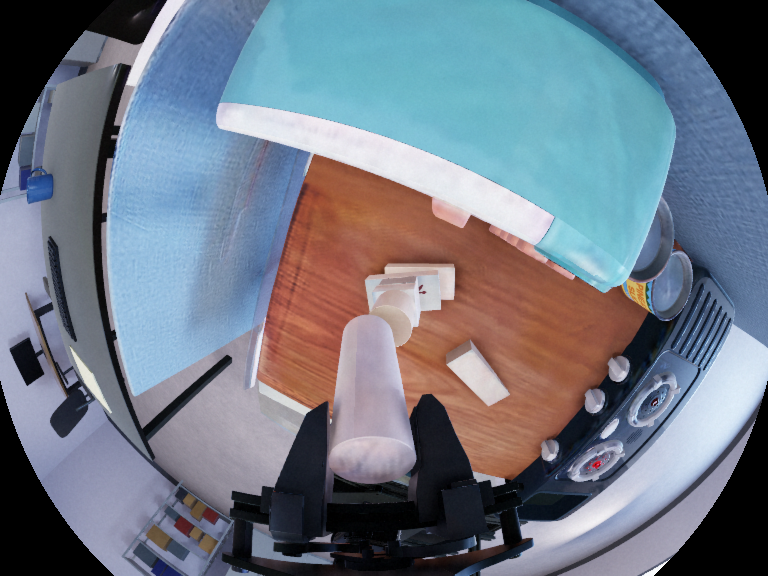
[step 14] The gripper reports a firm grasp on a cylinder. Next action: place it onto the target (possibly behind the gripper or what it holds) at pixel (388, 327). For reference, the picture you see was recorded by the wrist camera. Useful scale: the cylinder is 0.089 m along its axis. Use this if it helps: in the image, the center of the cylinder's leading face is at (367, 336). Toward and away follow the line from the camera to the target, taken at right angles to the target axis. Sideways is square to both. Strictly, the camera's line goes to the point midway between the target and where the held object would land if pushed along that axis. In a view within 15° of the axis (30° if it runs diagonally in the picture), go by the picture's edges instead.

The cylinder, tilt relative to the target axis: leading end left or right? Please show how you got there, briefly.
Leading end at (367, 336)
50 mm back along its center line: (369, 391)
If it were straight, that would be at (341, 389)
The difference has a component of 26.5 px right
At about 2.26 px/mm, that's 26.5 / 2.26 = 11.7 mm
Its tail end leans asin(11.7 / 50) = 14° that way, so its leading end points left
Answer: Left

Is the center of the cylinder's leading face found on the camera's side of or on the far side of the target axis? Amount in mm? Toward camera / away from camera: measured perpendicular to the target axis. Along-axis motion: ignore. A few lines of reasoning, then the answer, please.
Leading end at (367, 336), target at (388, 327)
Gap along the axis ≈ 9.0 mm
Pushed straight on, it lands at (371, 329)
Its miss has a component of 9.0 px away from the camera
Scale that way ≈ 1.39 px/mm
Offset = 9.0 / 1.39 = 6.5 mm
Answer: 6.5 mm to the far side
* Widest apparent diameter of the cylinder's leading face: 50 px
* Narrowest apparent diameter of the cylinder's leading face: 43 px
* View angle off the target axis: 29°
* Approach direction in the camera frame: [0.18, -0.32, 0.93]
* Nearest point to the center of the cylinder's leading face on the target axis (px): (385, 334)
